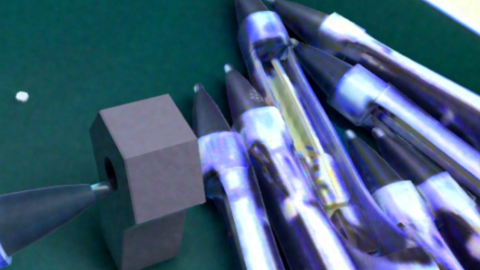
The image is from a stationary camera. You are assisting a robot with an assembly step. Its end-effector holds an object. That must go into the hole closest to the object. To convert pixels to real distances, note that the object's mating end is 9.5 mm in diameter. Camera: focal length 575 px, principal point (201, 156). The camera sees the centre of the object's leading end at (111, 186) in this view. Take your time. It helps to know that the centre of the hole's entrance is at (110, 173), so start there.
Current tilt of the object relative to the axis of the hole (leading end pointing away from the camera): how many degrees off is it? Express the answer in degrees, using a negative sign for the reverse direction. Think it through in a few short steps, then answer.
If it were straight, the object would be seen about 77° from end-on
It's seen about 86° from end-on
Its tail end leans 86 - 77 = 9° away from the camera, so its leading end points towards the camera
So: -9

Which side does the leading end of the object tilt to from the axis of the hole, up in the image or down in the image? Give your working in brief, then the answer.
Leading end at (111, 186)
30 mm back along its center line: (9, 225)
If it were straight, that would be at (6, 217)
The difference has a component of 9.6 px down in the image
At about 3.64 px/mm, that's 9.6 / 3.64 = 2.6 mm
Its tail end leans asin(2.6 / 30) = 5° that way, so its leading end points up in the image
So: Up

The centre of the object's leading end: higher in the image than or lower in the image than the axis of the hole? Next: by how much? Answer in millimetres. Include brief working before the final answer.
Leading end at (111, 186), hole at (110, 173)
Gap along the axis ≈ 2.6 mm
Pushed straight in, it lands at (119, 183)
Its miss has a component of 11.6 px down in the image
Scale that way ≈ 3.35 px/mm
Offset = 11.6 / 3.35 = 3.5 mm
So: Lower, 3.5 mm

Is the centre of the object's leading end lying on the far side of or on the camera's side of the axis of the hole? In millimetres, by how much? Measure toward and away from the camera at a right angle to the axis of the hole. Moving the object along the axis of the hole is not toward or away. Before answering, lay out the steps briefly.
Leading end at (111, 186), hole at (110, 173)
Gap along the axis ≈ 2.6 mm
Pushed straight in, it lands at (119, 183)
Its miss has a component of 5.4 px towards the camera
Scale that way ≈ 0.78 px/mm
Offset = 5.4 / 0.78 = 6.9 mm
So: Camera's side, 6.9 mm

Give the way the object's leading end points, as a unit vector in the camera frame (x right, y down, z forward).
[0.90, -0.36, 0.24]

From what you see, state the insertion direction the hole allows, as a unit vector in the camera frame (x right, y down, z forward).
[0.89, -0.26, 0.38]
